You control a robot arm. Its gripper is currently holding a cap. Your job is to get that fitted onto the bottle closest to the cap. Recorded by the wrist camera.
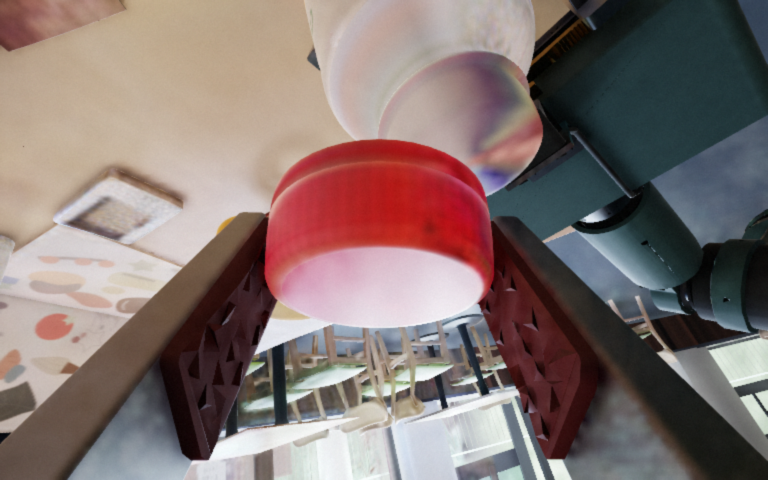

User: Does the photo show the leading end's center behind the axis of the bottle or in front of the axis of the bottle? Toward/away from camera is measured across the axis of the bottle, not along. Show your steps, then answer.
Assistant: Leading end at (379, 215), bottle at (469, 162)
Gap along the axis ≈ 14.7 mm
Pushed straight on, it lands at (366, 161)
Its miss has a component of 38.1 px toward the viewer
Scale that way ≈ 2.84 px/mm
Offset = 38.1 / 2.84 = 13.4 mm
So: In front
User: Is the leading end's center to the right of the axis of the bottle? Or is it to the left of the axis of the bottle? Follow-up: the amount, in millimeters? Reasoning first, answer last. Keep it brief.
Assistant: Leading end at (379, 215), bottle at (469, 162)
Gap along the axis ≈ 14.7 mm
Pushed straight on, it lands at (366, 161)
Its miss has a component of 96.7 px to the left
Scale that way ≈ 4.4 px/mm
Offset = 96.7 / 4.4 = 22.0 mm
So: 22.0 mm left
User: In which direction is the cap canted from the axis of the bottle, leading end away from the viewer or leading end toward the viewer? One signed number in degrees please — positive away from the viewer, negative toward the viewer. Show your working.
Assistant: Leading end at (379, 215)
10 mm back along its center line: (379, 259)
If it were straight, that would be at (390, 258)
The difference has a component of 1.8 px toward the viewer
At about 2.65 px/mm, that's 1.8 / 2.65 = 0.7 mm
Its rear end leans asin(0.7 / 10) = 4° that way, so its leading end points away from the viewer
So: 4
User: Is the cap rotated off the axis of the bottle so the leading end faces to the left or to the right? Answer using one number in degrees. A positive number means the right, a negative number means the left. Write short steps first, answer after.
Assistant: Leading end at (379, 215)
10 mm back along its center line: (379, 259)
If it were straight, that would be at (390, 258)
The difference has a component of 10.3 px to the left
At about 5.32 px/mm, that's 10.3 / 5.32 = 1.9 mm
Its rear end leans asin(1.9 / 10) = 11° that way, so its leading end points to the right
So: 11
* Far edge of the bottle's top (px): (475, 201)
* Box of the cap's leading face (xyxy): [273, 137, 485, 263]
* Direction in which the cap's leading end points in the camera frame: [-0.01, -0.85, 0.52]
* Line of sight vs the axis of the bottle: 53°
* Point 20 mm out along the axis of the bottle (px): (500, 230)
